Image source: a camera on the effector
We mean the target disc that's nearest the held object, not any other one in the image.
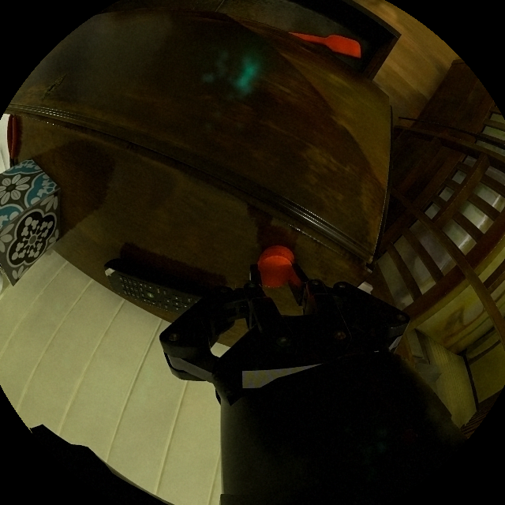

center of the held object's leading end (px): x=273, y=268
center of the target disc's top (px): x=275, y=266
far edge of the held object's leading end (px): x=273, y=283
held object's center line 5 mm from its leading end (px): x=274, y=271
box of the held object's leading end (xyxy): [255, 252, 291, 283]
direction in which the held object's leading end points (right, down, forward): [-0.05, -0.43, 0.90]
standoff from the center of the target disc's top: 7.4 mm
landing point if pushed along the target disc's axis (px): x=274, y=263

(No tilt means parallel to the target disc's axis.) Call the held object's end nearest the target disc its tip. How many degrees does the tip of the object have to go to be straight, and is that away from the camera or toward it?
11°, toward the camera

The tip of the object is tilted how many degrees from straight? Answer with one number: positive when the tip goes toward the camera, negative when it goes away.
-11°

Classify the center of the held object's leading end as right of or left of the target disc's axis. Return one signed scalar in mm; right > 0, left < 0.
-1.5

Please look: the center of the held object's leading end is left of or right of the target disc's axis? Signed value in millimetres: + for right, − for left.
-1.5

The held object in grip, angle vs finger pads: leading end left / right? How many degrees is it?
Hard to tell from this view: probably between 23° left and 7° right. I'd look again from closer, or from another side.

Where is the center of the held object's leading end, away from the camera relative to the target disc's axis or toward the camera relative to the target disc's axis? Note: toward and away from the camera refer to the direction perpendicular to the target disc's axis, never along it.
toward

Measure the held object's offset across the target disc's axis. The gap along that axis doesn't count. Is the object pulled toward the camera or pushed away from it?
pulled
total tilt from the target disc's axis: 16°
